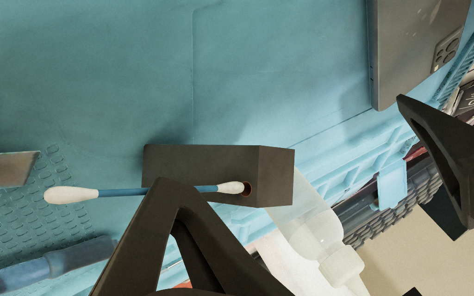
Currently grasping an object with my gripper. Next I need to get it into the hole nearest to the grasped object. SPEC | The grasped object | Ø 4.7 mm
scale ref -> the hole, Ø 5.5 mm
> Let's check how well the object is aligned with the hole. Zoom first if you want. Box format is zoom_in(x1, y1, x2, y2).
zoom_in(170, 130, 270, 230)
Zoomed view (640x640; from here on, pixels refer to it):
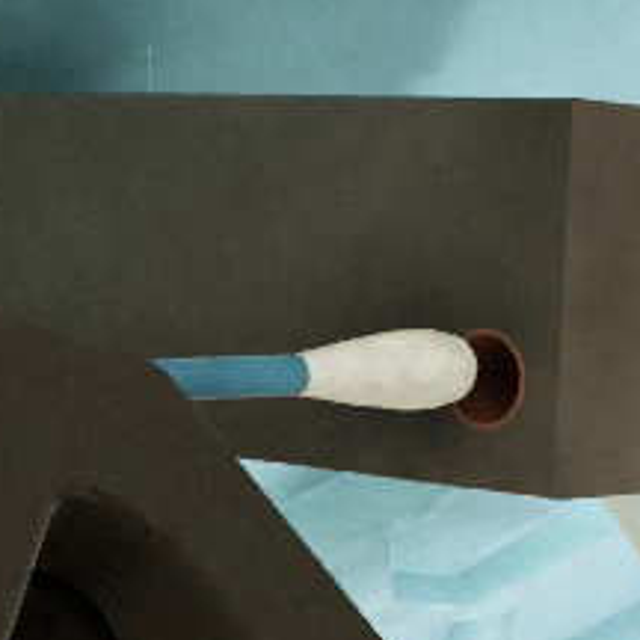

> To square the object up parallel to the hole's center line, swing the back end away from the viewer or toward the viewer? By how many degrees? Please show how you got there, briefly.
Leading end at (467, 367)
20 mm back along its center line: (224, 377)
If it were straight, that would be at (244, 370)
The difference has a component of 20.6 px away from the viewer
At about 13.26 px/mm, that's 20.6 / 13.26 = 1.6 mm
Its back end leans asin(1.6 / 20) = 5° that way, so its leading end points toward the viewer
So: Toward, 5 deg

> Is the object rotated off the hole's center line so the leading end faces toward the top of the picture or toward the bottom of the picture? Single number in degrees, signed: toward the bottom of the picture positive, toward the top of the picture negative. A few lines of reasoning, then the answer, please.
Leading end at (467, 367)
20 mm back along its center line: (224, 377)
If it were straight, that would be at (244, 370)
The difference has a component of 6.0 px toward the bottom of the picture
At about 18.14 px/mm, that's 6.0 / 18.14 = 0.3 mm
Its back end leans asin(0.3 / 20) = 1° that way, so its leading end points toward the top of the picture
So: -1

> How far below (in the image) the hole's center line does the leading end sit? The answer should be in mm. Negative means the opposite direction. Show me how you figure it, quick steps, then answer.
Leading end at (467, 367), hole at (484, 379)
Gap along the axis ≈ 1.7 mm
Pushed straight in, it lands at (484, 367)
Its miss has a component of 12.0 px toward the top of the picture
Scale that way ≈ 16.33 px/mm
Offset = 12.0 / 16.33 = 0.7 mm
So: -0.7
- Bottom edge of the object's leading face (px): (468, 400)
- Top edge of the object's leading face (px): (465, 334)
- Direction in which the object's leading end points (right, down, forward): [0.68, 0.04, 0.73]
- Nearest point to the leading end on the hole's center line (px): (466, 379)
